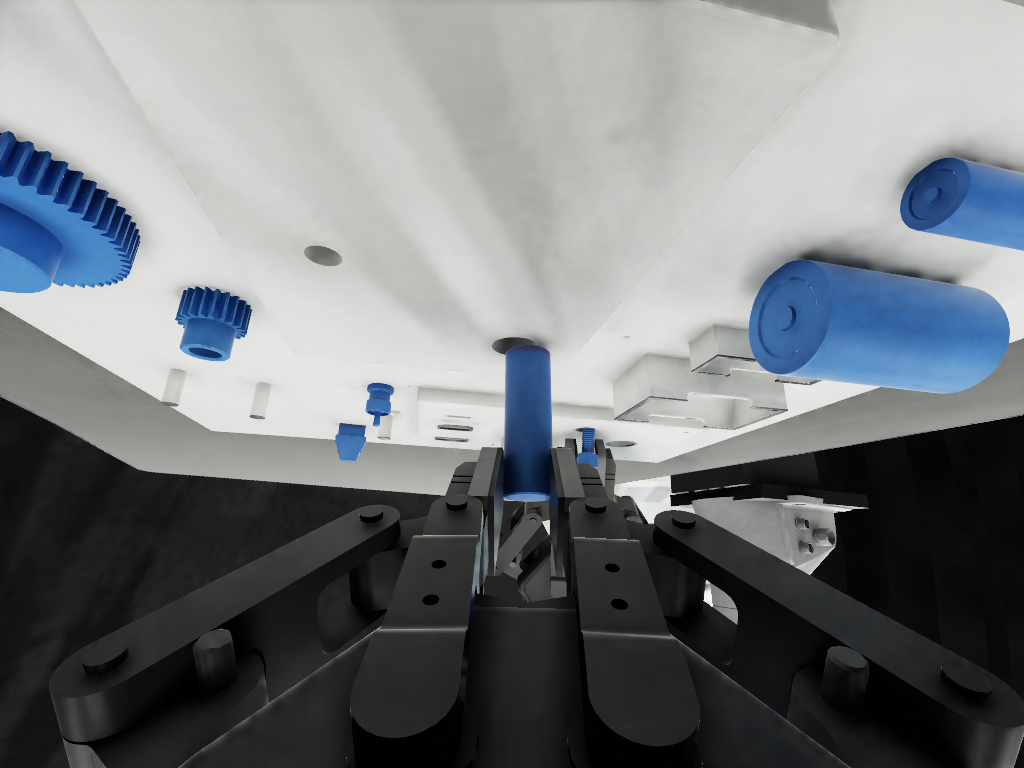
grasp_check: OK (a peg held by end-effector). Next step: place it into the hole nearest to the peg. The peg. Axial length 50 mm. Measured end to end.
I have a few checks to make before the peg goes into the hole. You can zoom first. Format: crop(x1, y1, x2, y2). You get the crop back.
crop(410, 310, 660, 560)
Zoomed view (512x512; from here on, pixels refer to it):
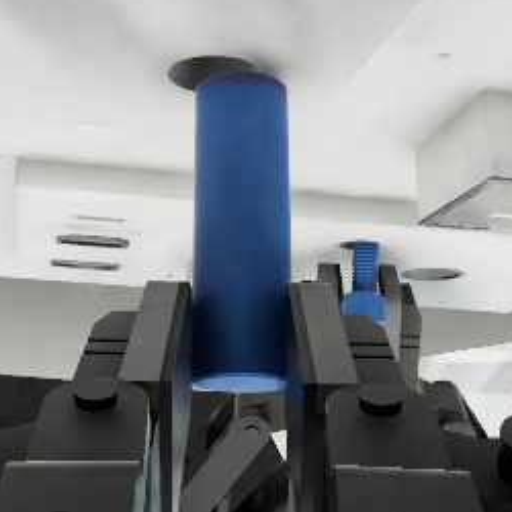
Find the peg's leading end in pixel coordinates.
(241, 90)
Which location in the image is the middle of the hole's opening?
(216, 76)
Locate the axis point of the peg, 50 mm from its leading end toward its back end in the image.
(240, 383)
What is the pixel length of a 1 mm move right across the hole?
5.7
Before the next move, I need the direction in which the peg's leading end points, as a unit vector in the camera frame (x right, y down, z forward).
[0.01, -0.93, 0.37]
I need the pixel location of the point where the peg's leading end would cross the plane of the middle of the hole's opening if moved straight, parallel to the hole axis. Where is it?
(241, 75)
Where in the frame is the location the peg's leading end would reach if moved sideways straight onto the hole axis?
(215, 91)
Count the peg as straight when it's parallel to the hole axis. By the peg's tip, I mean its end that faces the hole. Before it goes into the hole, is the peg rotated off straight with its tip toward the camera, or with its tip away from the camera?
It's rotated with its tip away from the camera.
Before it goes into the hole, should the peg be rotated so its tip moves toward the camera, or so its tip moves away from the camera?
It should be rotated so its tip moves toward the camera.
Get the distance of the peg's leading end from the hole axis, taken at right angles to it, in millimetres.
4.5 mm
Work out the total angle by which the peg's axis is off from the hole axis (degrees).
3 degrees
